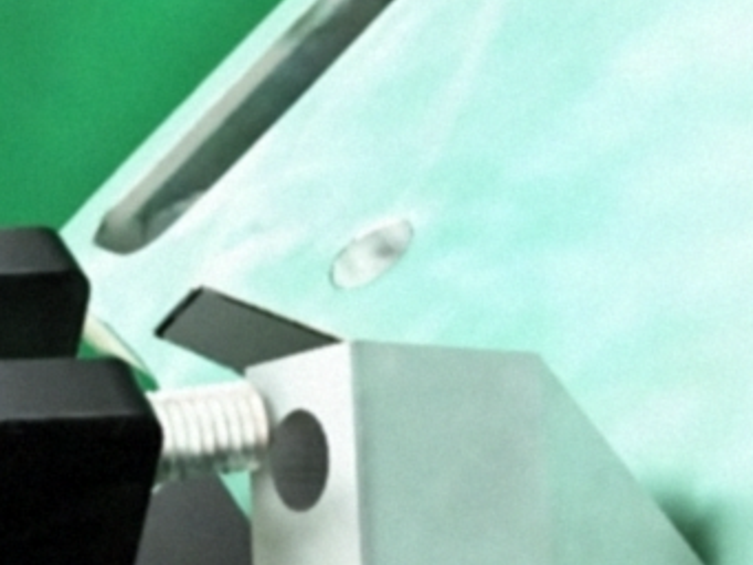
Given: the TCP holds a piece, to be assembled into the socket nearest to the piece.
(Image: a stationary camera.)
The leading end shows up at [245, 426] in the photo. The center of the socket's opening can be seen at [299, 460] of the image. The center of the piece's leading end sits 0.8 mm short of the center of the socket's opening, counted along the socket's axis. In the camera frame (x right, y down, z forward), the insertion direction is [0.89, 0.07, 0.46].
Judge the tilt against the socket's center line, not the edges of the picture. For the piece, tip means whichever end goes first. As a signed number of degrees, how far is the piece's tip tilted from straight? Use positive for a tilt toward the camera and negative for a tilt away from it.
+5°
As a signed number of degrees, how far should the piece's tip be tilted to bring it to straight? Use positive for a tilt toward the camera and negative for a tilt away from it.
-5°
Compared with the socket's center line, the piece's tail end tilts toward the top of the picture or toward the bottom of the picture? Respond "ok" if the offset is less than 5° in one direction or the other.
down
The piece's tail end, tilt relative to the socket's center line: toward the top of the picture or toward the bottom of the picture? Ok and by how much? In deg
8° down
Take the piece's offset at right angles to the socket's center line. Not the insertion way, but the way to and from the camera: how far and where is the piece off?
6.9 mm too far from the camera
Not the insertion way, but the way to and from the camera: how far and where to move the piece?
6.9 mm closer to the camera
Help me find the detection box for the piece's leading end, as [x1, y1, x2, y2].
[225, 381, 267, 471]
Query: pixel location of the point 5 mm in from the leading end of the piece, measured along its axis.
[192, 433]
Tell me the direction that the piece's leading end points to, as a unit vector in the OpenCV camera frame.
[0.92, -0.08, 0.39]
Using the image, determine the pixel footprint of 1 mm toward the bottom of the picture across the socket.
12.5
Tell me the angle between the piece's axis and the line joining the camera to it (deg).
63
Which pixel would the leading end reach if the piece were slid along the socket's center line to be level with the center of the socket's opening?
[253, 426]
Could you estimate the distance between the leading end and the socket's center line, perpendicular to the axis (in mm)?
7.4
